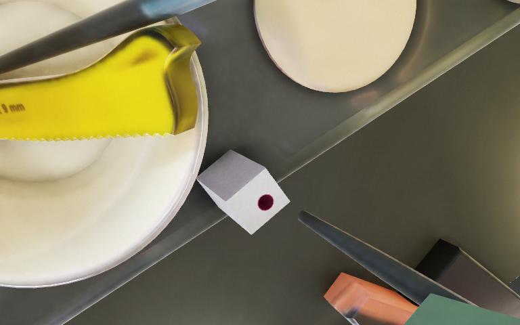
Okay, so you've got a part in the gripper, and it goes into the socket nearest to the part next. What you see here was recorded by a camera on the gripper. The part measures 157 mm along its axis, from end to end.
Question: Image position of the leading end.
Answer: (301, 215)
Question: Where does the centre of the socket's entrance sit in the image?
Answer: (265, 202)
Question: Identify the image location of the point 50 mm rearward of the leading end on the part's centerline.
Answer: (386, 267)
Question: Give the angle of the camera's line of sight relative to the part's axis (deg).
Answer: 33°
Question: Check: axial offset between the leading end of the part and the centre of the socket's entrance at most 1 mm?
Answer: no
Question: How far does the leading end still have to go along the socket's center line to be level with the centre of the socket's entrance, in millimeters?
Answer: 23.6 mm
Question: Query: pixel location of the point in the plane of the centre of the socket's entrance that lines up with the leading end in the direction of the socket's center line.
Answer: (276, 199)
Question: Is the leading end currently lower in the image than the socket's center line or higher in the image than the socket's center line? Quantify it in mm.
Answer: higher, 0.9 mm
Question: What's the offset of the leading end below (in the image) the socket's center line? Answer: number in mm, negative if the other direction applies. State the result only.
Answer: -0.9
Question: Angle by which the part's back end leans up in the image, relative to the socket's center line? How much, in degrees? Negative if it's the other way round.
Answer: -2
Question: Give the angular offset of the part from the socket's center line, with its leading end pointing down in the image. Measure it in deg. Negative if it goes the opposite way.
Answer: -2
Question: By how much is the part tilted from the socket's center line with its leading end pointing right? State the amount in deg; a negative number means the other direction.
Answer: -3
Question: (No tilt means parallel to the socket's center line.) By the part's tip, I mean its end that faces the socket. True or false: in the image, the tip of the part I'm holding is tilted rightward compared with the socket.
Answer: False
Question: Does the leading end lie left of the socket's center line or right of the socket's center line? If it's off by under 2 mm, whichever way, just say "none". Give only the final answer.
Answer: right
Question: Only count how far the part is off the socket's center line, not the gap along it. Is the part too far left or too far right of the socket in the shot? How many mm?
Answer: Right, 4.2 mm
